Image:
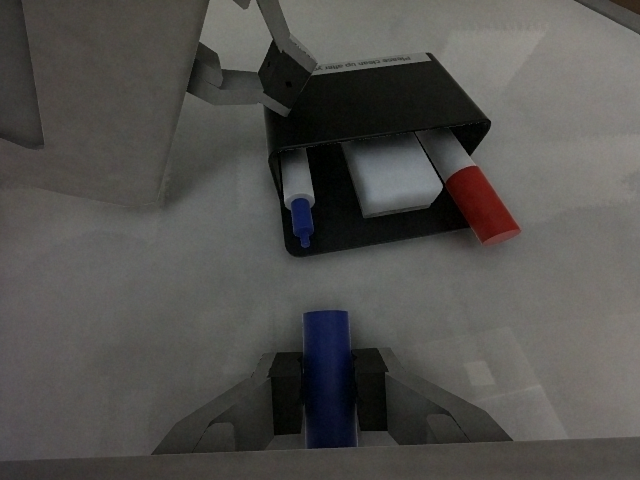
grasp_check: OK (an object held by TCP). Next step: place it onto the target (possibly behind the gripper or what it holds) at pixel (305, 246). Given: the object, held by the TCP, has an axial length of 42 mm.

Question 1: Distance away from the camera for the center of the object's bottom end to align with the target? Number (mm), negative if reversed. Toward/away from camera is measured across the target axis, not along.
7.5
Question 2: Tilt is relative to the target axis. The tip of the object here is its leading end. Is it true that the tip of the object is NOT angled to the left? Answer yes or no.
yes
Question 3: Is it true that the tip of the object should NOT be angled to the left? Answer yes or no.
no
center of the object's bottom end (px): (325, 313)
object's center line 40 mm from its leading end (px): (331, 441)
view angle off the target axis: 64 degrees
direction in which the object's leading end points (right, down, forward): [-0.04, -0.90, 0.44]
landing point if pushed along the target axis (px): (312, 238)
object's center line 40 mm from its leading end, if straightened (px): (347, 440)
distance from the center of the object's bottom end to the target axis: 8.5 mm
